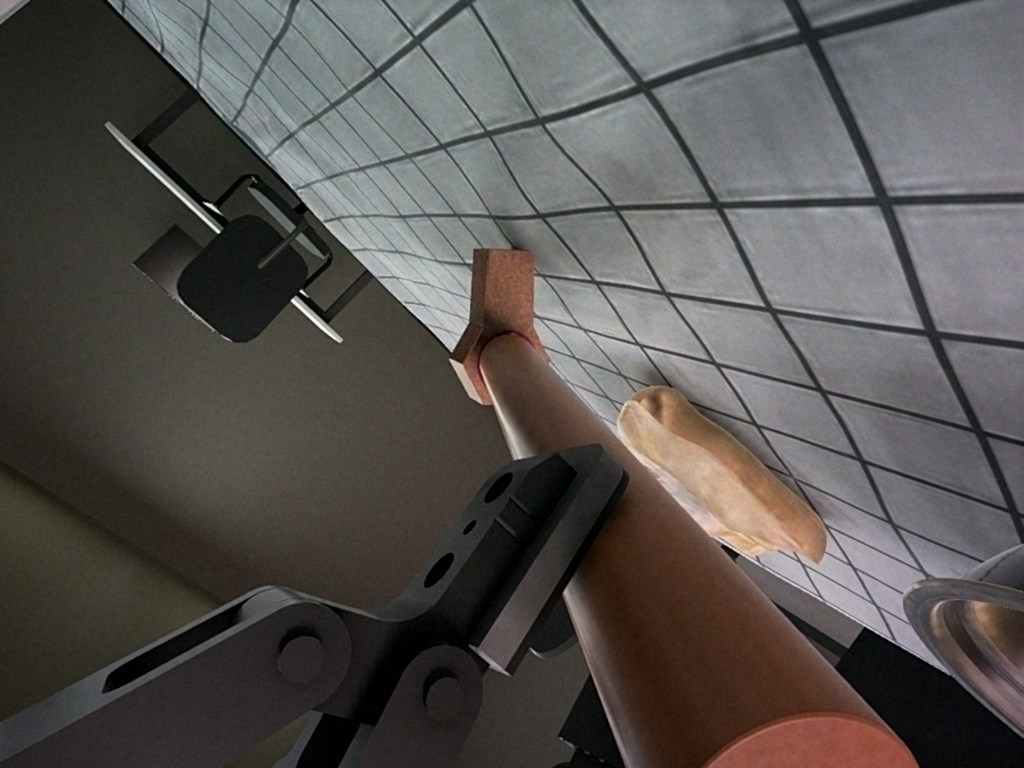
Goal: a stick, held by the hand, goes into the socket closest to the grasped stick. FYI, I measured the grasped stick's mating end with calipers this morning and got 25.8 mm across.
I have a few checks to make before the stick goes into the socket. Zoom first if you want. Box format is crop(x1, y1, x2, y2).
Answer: crop(450, 230, 740, 520)
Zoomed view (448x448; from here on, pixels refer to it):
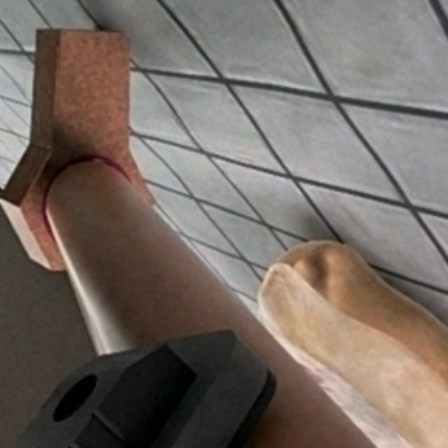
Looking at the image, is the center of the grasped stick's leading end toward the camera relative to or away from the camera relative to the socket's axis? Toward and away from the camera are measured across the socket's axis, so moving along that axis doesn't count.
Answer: Toward
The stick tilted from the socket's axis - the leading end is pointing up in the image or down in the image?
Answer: Up
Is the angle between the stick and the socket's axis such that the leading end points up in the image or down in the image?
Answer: Up
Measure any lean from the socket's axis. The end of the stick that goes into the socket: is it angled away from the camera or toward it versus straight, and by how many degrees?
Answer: Away from the camera, 15.8°
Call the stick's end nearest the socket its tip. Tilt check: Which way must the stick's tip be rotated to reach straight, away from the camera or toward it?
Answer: The tip must be rotated 15.8° toward the camera.
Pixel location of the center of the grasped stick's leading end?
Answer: (90, 205)
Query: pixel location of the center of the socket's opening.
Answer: (89, 205)
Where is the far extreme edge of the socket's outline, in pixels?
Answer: (128, 220)
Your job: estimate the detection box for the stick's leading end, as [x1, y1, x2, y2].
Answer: [46, 161, 133, 247]
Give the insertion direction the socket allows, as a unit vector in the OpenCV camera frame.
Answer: [-0.41, -0.19, 0.89]
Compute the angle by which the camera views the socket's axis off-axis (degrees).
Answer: 25.7
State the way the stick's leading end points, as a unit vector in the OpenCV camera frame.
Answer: [-0.12, -0.21, 0.97]
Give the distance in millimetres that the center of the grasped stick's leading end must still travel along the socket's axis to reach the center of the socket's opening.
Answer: 7 mm
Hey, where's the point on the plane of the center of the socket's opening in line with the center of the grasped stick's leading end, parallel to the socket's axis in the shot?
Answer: (80, 201)
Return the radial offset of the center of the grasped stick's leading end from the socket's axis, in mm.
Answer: 3
